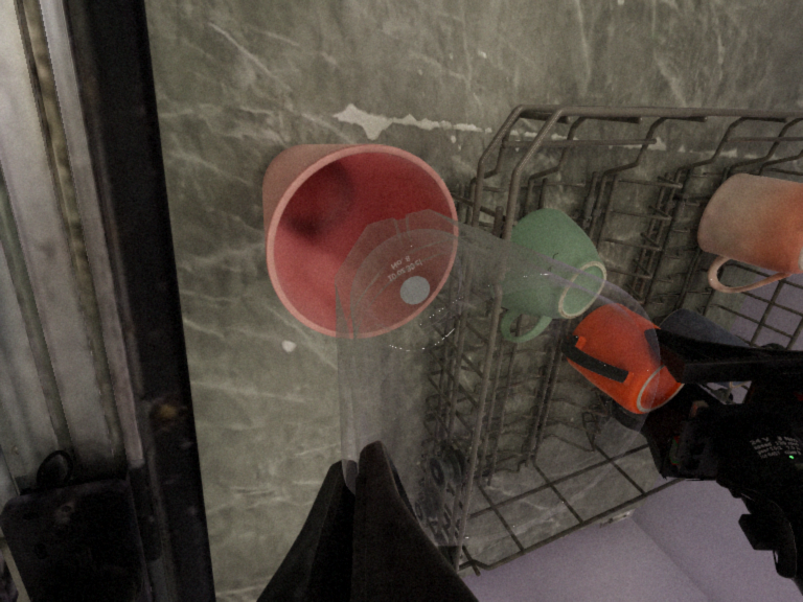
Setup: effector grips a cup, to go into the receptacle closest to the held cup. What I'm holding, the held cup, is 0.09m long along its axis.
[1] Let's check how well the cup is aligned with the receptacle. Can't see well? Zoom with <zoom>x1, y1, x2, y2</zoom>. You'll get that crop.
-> <zoom>200, 0, 690, 490</zoom>
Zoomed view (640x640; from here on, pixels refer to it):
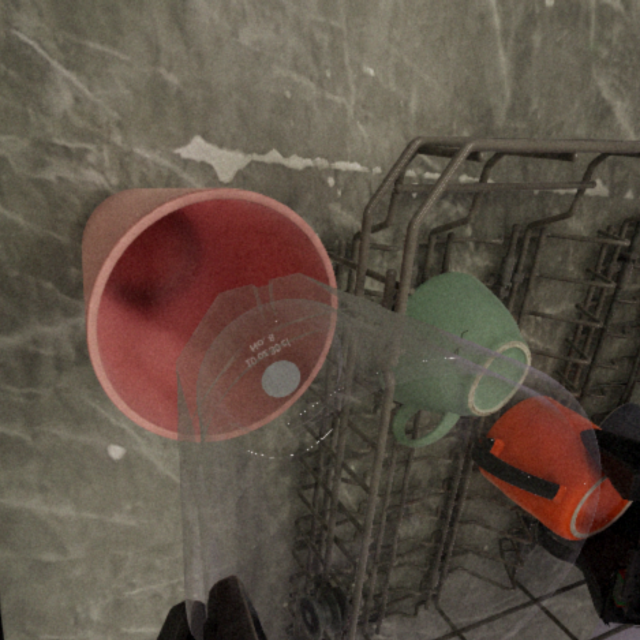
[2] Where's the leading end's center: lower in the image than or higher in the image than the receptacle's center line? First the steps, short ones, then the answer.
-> Leading end at (275, 371), receptacle at (223, 328)
Gap along the axis ≈ 15.3 mm
Pushed straight in, it lands at (257, 354)
Its miss has a component of 31.3 px toward the bottom of the picture
Scale that way ≈ 2.72 px/mm
Offset = 31.3 / 2.72 = 11.5 mm
Answer: Lower
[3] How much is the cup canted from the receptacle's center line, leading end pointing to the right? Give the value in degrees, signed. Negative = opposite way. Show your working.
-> Leading end at (275, 371)
50 mm back along its center line: (331, 451)
If it were straight, that would be at (357, 447)
The difference has a component of 25.5 px to the left
At about 3.54 px/mm, that's 25.5 / 3.54 = 7.2 mm
Its back end leans asin(7.2 / 50) = 8° that way, so its leading end points to the right
Answer: 8
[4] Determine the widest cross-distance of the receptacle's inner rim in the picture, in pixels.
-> 247
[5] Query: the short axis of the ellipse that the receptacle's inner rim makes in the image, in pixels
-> 222
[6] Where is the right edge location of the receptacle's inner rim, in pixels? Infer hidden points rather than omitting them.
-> (331, 312)
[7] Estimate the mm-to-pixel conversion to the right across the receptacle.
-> 2.9
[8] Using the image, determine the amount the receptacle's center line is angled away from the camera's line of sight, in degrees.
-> 28
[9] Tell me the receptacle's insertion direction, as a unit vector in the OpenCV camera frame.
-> [-0.40, -0.42, 0.82]
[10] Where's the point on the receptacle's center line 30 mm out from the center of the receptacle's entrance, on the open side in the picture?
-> (258, 362)
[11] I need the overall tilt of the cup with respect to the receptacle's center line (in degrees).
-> 8
